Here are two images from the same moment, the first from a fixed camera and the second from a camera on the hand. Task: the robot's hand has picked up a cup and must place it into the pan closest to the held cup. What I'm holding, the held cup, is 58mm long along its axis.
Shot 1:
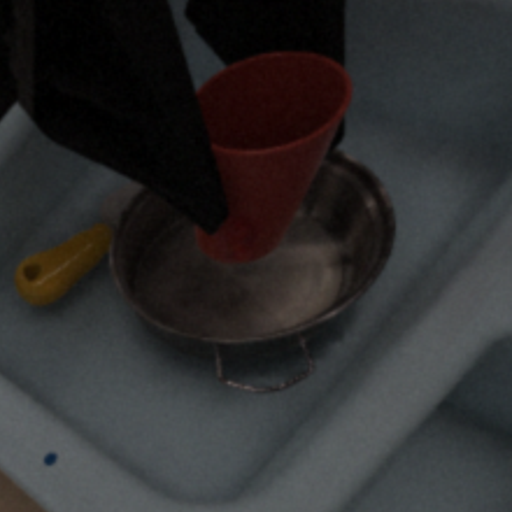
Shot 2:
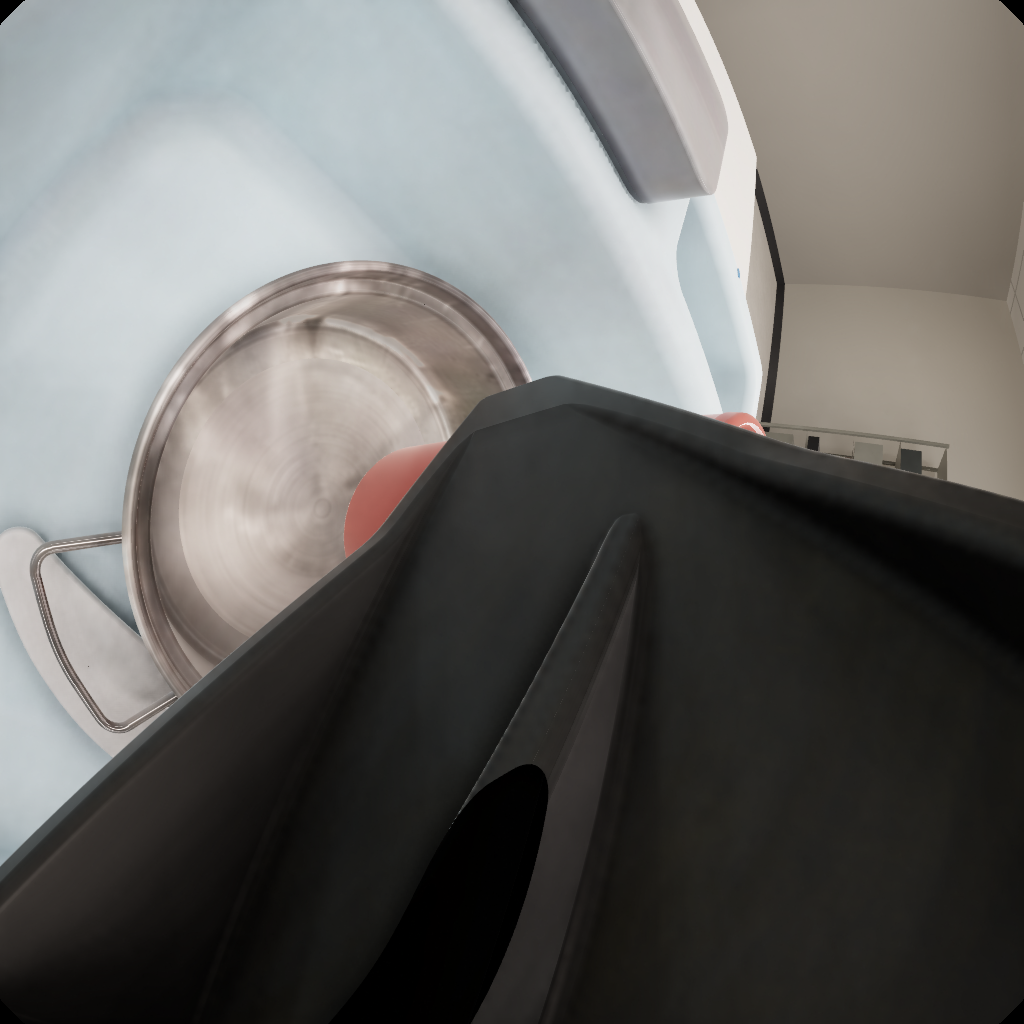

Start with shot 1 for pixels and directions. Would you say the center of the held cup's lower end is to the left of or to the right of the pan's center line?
right
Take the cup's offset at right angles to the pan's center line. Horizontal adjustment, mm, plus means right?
-1 mm
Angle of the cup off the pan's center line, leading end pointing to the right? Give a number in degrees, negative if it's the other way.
-1.3
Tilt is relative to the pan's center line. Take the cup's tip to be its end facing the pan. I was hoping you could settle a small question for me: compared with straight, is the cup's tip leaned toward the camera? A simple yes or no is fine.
Yes
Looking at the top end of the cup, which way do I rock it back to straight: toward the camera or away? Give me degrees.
Toward the camera, 3.0°
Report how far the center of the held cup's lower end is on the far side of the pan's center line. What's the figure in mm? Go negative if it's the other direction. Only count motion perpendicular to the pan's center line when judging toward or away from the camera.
-2
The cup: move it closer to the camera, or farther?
Farther
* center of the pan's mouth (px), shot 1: [235, 234]
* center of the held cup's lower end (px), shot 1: [238, 233]
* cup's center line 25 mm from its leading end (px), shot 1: [247, 185]
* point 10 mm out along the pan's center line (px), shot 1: [238, 217]
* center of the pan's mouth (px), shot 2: [397, 532]
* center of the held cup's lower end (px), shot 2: [414, 529]
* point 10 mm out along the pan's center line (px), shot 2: [433, 542]
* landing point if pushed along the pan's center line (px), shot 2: [405, 527]
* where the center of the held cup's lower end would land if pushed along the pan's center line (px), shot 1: [237, 237]
